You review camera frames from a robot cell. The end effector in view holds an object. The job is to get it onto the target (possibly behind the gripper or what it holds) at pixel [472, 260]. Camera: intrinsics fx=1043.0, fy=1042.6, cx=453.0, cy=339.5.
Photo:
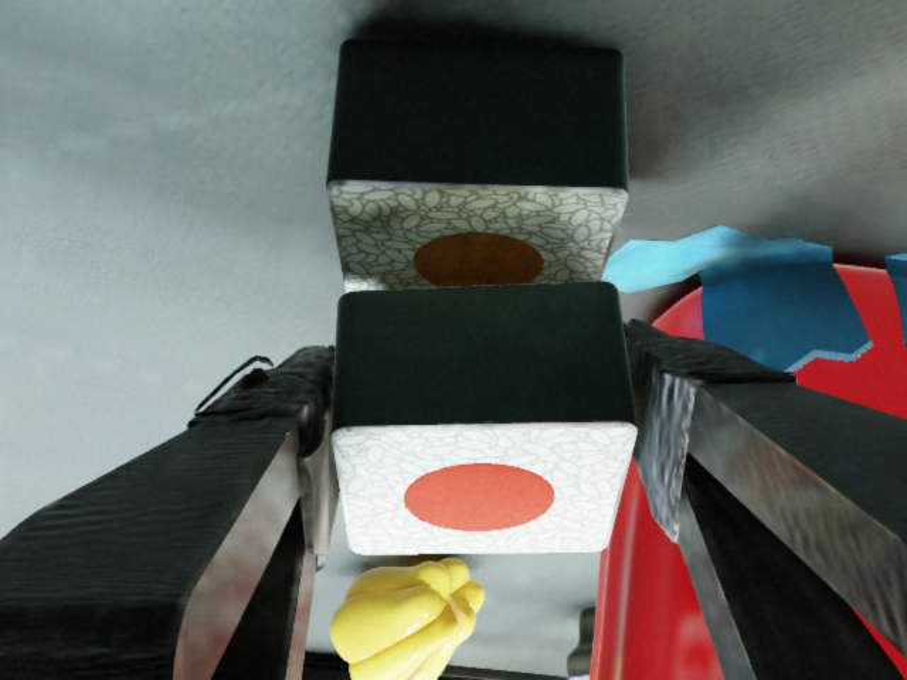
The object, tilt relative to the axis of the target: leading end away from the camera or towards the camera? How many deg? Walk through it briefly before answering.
If it were straight, the object would be seen about 67° from end-on
It's seen about 56° from end-on
Its rear end leans 67 - 56 = 11° towards the camera, so its leading end points away from the camera
Final answer: Away, 11 degrees
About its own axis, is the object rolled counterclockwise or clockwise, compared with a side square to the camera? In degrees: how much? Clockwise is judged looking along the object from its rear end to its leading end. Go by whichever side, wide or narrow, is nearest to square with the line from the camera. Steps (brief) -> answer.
Across its leading end, its midline runs from [342, 367] to [604, 358]
Square to the camera, that would run from [343, 370] to [605, 355]
So it's rolled about 3° clockwise
Final answer: Clockwise, 3 degrees
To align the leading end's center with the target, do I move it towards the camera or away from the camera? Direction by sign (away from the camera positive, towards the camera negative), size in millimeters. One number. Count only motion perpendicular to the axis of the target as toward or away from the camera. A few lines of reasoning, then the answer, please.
Leading end at [474, 363], target at [472, 260]
Gap along the axis ≈ 9.9 mm
Pushed straight on, it lands at [475, 300]
Its miss has a component of 40.6 px away from the camera
Scale that way ≈ 3.26 px/mm
Offset = 40.6 / 3.26 = 12.5 mm
Final answer: -12.5
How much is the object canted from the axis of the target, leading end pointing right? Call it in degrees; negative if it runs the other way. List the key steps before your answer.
Leading end at [474, 363]
20 mm back along its center line: [481, 489]
If it were straight, that would be at [469, 500]
The difference has a component of 11.2 px right
At about 7.52 px/mm, that's 11.2 / 7.52 = 1.5 mm
Its rear end leans asin(1.5 / 20) = 4° that way, so its leading end points left
Final answer: -4
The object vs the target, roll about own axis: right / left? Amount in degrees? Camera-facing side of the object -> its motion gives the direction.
Left, 1 degree
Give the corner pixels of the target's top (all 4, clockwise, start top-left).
[322, 179], [633, 191], [591, 323], [347, 313]
